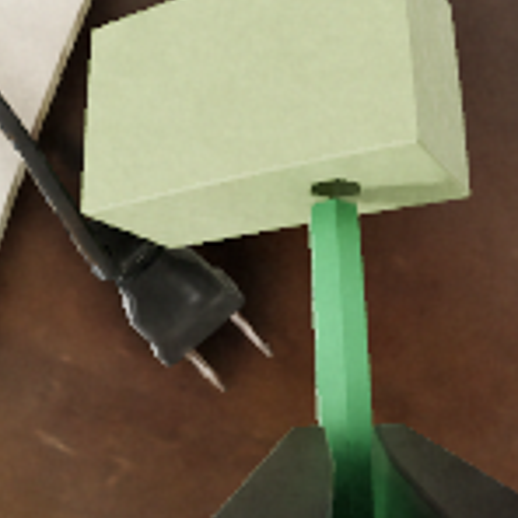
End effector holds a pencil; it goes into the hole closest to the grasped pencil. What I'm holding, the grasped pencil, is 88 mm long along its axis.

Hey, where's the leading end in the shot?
[333, 211]
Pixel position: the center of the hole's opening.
[336, 188]
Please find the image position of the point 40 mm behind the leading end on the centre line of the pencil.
[347, 473]
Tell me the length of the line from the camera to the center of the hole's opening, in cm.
12.4 cm
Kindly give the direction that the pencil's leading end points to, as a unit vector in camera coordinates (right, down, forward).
[-0.01, -0.93, 0.36]
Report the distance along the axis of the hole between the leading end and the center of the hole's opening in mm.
2 mm
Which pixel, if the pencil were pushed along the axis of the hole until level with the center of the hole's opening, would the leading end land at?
[332, 196]
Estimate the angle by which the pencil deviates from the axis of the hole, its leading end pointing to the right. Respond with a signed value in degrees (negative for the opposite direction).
-1
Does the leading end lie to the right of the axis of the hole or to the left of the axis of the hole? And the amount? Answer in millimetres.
Left, 1 mm
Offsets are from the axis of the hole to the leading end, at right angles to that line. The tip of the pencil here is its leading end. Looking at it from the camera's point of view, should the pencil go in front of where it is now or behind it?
front
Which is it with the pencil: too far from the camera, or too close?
Too far from the camera, 3 mm.
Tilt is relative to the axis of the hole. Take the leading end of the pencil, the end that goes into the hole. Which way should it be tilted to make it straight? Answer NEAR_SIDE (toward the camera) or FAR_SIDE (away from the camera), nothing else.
NEAR_SIDE
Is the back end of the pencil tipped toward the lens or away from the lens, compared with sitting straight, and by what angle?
Toward the lens, 14°
